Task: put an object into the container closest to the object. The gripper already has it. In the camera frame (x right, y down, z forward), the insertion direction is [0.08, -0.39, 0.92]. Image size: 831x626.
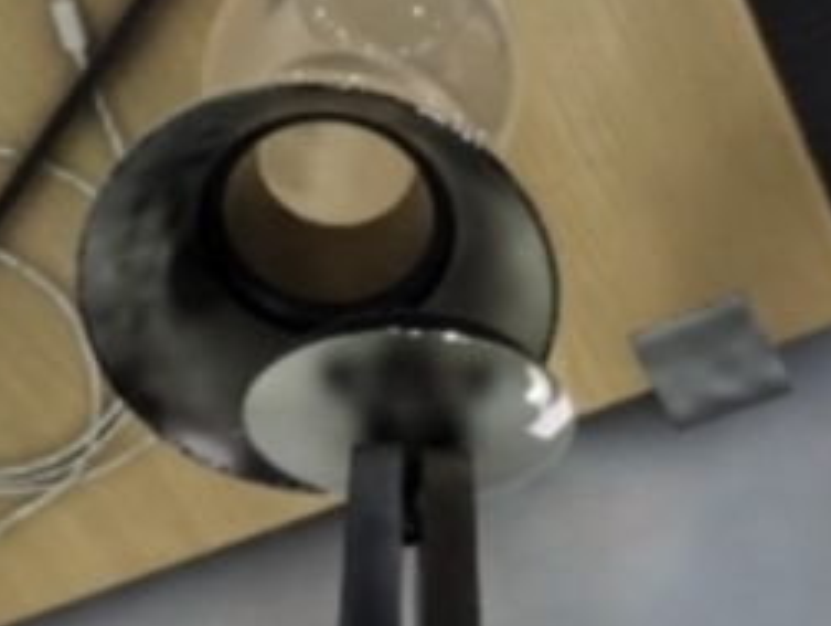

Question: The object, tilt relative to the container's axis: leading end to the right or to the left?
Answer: left
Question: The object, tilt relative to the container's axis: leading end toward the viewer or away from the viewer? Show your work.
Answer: Leading end at (406, 386)
20 mm back along its center line: (407, 509)
If it were straight, that would be at (405, 479)
The difference has a component of 35.1 px away from the viewer
At about 5.35 px/mm, that's 35.1 / 5.35 = 6.6 mm
Its tail end leans asin(6.6 / 20) = 19° that way, so its leading end points toward the viewer
Final answer: toward
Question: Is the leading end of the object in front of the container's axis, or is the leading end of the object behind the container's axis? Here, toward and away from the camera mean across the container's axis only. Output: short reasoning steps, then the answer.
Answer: Leading end at (406, 386), container at (316, 308)
Gap along the axis ≈ 10.3 mm
Pushed straight in, it lands at (407, 347)
Its miss has a component of 29.2 px away from the viewer
Scale that way ≈ 4.89 px/mm
Offset = 29.2 / 4.89 = 6.0 mm
Final answer: behind
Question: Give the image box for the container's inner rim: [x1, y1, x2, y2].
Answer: [89, 91, 550, 485]
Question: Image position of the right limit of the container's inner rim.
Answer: (550, 332)
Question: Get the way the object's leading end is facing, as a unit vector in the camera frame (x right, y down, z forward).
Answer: [0.05, -0.67, 0.74]
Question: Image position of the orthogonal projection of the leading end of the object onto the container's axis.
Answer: (310, 345)
